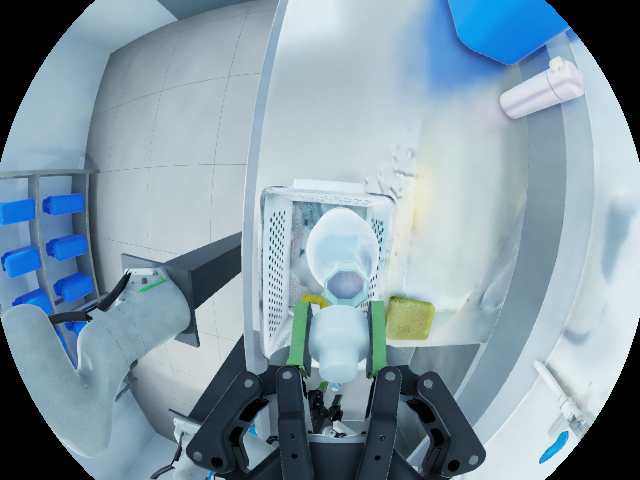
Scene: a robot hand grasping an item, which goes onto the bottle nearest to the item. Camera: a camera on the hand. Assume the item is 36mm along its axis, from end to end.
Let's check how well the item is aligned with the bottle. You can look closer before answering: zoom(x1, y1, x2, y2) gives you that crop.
zoom(250, 230, 420, 400)
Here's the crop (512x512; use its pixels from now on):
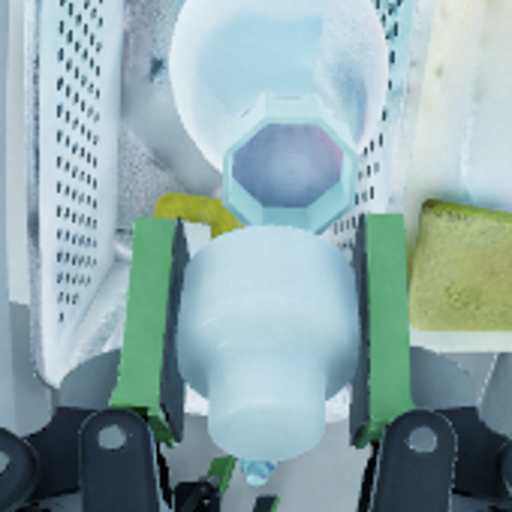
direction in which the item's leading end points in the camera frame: [0.07, -0.38, 0.92]
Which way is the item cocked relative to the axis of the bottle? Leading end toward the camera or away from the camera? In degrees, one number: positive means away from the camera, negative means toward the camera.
-11
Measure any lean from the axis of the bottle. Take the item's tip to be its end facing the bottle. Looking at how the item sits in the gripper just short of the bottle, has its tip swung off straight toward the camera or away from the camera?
Its tip has swung 11° toward the camera.
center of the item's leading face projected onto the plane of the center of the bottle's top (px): [268, 262]
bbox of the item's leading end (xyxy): [182, 221, 354, 343]
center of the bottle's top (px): [290, 181]
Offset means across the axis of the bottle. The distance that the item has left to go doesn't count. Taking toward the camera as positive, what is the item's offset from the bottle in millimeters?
-19 mm
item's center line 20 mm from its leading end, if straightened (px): [268, 347]
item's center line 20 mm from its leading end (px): [267, 363]
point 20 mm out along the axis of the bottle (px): [293, 226]
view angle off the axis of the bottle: 24°
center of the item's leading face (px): [268, 287]
